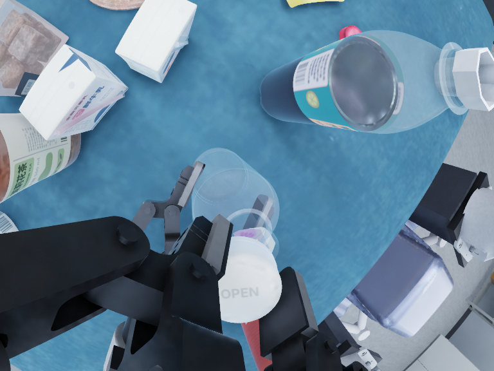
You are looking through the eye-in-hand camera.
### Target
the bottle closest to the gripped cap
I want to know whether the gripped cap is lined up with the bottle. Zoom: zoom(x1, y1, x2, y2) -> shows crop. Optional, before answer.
zoom(150, 200, 310, 360)
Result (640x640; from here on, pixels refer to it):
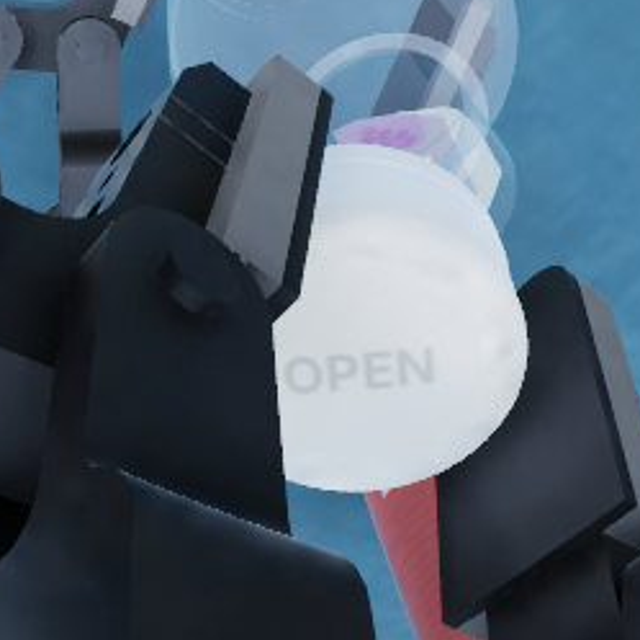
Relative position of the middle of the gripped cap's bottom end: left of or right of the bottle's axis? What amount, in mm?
Left, 11.0 mm
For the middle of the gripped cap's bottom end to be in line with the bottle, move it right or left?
Right
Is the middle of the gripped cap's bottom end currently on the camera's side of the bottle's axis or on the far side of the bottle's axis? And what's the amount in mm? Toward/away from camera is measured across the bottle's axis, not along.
Camera's side, 4.8 mm
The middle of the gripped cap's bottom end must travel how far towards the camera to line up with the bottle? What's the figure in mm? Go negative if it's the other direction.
-4.8
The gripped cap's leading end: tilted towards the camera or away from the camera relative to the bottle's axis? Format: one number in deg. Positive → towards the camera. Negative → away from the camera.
-9
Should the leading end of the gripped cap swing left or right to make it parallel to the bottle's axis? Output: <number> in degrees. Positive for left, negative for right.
6
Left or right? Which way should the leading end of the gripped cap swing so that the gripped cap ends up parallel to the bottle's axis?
Left
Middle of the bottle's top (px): (388, 136)
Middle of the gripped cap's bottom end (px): (352, 283)
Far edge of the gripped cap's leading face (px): (401, 398)
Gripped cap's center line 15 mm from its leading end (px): (358, 359)
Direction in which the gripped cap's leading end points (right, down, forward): [-0.07, -0.17, 0.98]
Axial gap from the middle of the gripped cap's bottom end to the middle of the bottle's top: 35.4 mm
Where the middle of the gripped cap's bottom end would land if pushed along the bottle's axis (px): (304, 138)
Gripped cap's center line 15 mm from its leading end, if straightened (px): (382, 370)
